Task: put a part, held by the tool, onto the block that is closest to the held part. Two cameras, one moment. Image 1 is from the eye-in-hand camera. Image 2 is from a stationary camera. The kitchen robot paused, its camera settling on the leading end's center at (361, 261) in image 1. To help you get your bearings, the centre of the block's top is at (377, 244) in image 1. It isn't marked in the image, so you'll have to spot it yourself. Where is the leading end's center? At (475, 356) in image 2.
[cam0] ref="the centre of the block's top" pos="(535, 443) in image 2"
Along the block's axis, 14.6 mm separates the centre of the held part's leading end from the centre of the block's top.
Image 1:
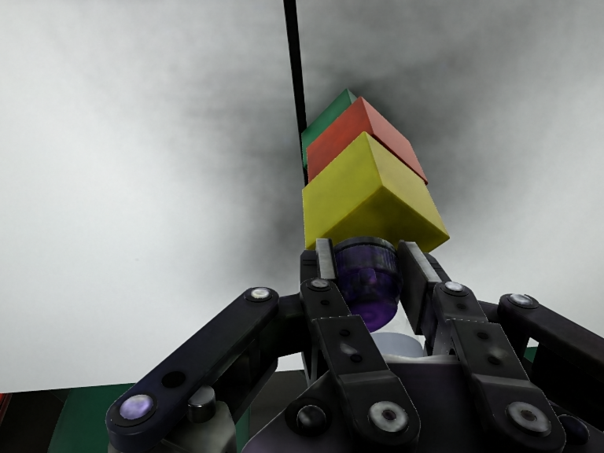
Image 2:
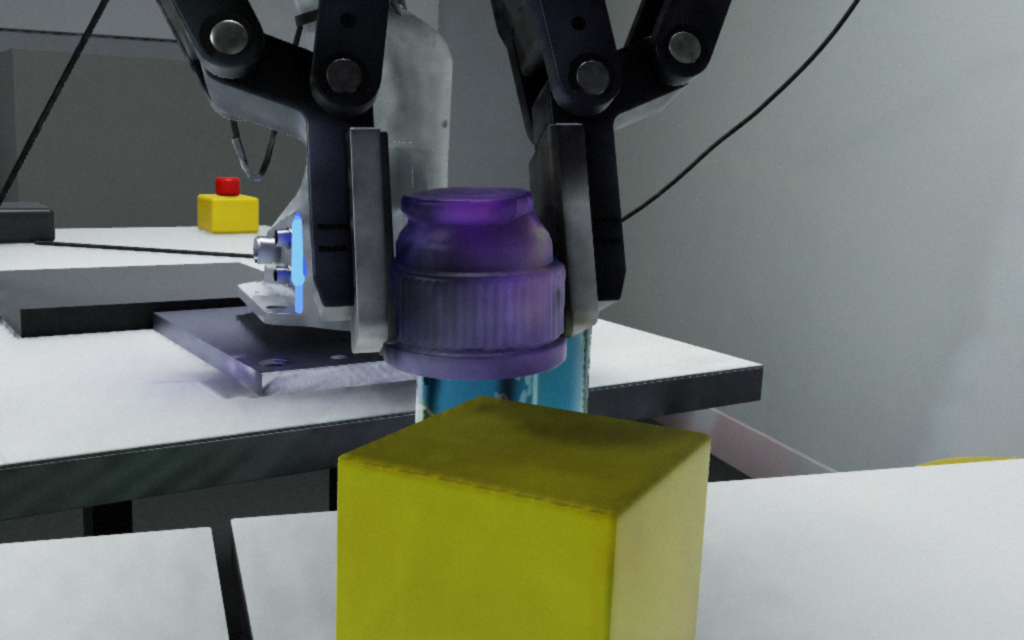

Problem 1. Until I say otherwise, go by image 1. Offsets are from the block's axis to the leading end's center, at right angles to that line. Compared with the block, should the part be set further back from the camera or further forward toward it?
Further back

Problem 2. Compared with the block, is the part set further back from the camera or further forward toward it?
Further forward

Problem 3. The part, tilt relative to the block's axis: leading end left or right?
Right

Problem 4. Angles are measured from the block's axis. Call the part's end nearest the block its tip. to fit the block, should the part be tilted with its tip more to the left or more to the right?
left

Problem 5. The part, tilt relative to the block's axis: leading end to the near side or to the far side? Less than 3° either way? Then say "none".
none

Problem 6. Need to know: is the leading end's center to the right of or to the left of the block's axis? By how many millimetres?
8.8 mm left

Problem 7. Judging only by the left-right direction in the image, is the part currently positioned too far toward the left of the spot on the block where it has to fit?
Yes
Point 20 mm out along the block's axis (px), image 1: (386, 276)
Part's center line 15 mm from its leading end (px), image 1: (365, 288)
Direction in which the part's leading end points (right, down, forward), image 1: [0.01, -0.69, 0.73]
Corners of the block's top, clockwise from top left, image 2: (334, 453), (479, 393), (713, 433), (616, 515)
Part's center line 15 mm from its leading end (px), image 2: (474, 272)
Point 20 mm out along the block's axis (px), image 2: (541, 331)
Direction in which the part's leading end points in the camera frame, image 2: [0.00, 0.98, 0.22]
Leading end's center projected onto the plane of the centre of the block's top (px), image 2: (471, 437)
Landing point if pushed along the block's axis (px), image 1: (356, 238)
